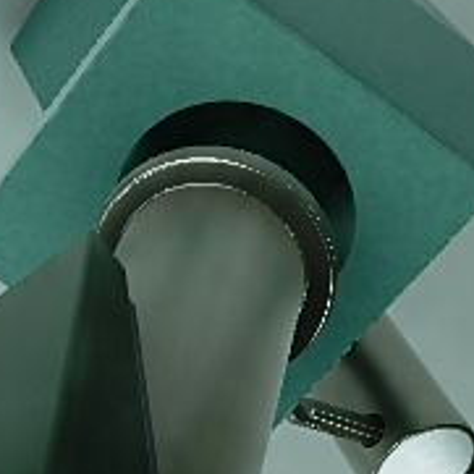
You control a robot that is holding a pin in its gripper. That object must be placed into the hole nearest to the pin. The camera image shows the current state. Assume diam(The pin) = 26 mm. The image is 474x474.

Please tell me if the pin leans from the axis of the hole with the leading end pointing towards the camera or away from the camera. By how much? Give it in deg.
away, 1°
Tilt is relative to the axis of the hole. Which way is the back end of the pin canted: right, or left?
It's canted left.
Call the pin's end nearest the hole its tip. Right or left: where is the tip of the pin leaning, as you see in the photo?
right
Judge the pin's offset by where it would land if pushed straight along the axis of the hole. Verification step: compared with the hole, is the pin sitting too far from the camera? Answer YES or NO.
NO
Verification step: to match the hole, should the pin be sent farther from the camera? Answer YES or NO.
YES
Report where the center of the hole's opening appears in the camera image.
(234, 214)
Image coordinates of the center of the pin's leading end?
(215, 258)
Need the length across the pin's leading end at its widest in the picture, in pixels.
247 px
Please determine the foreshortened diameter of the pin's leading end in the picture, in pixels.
219 px
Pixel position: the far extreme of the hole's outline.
(203, 315)
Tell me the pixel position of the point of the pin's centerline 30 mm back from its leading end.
(159, 408)
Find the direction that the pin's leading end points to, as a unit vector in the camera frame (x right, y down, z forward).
[0.16, -0.35, 0.92]
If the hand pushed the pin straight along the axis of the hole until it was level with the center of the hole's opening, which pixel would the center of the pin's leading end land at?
(235, 194)
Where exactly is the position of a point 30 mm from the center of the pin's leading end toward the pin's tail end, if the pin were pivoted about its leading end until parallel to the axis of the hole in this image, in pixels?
(168, 416)
